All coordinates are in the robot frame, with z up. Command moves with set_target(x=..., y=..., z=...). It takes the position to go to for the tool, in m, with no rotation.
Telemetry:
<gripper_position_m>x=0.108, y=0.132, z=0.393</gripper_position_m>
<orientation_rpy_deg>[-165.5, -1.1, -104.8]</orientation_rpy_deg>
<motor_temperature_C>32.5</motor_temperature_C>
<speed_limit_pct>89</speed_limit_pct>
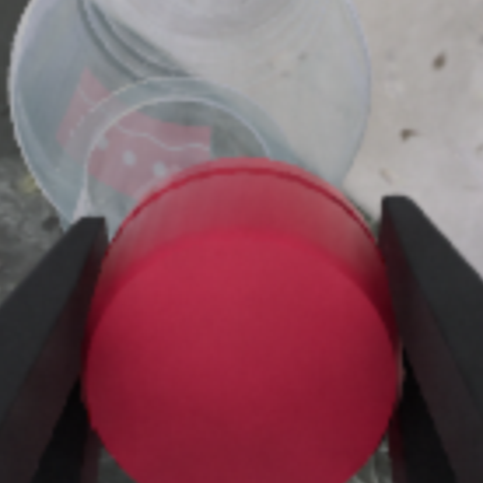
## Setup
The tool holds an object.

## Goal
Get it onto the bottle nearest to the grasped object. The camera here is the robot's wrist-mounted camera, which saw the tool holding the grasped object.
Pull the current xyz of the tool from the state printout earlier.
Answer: x=0.108, y=0.132, z=0.393
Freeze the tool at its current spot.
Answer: set_target(x=0.108, y=0.132, z=0.393)
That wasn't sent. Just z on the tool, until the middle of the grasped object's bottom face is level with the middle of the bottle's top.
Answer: set_target(x=0.108, y=0.132, z=0.386)
